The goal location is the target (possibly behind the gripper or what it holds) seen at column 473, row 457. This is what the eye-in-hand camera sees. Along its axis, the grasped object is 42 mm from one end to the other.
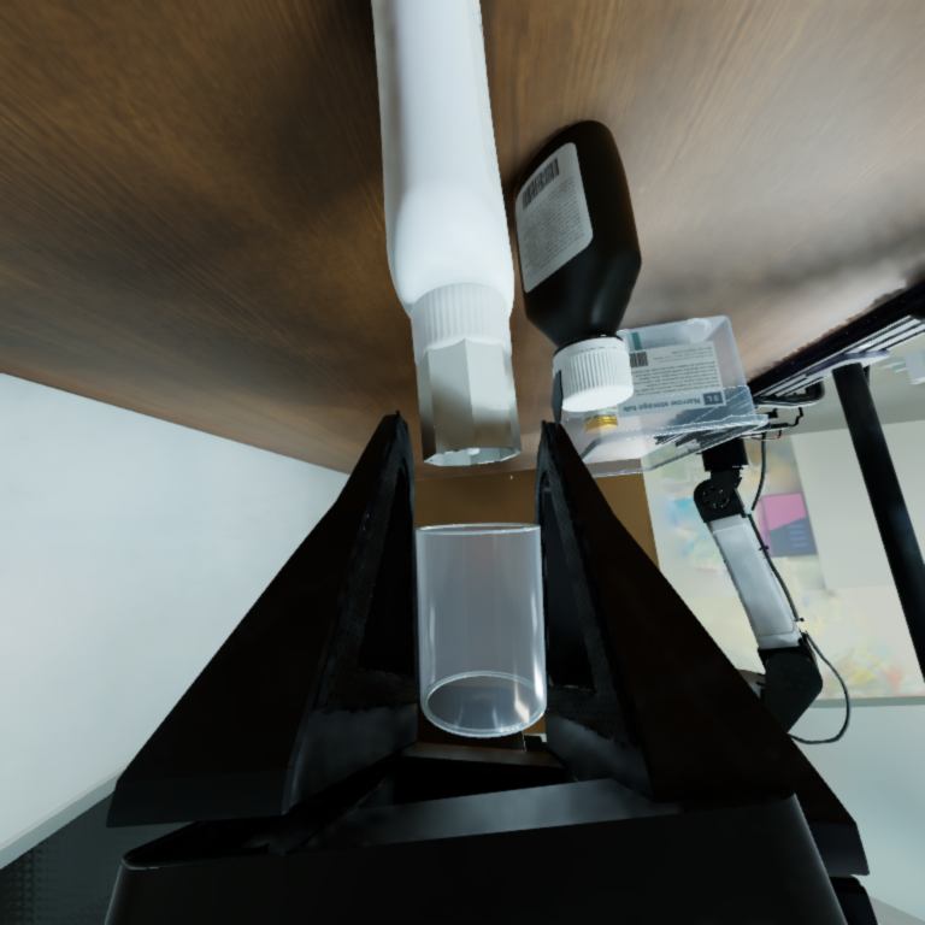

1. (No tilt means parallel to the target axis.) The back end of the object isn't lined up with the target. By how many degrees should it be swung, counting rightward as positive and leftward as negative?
+4°
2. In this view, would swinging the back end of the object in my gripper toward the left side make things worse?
Yes
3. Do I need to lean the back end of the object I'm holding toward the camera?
Yes.
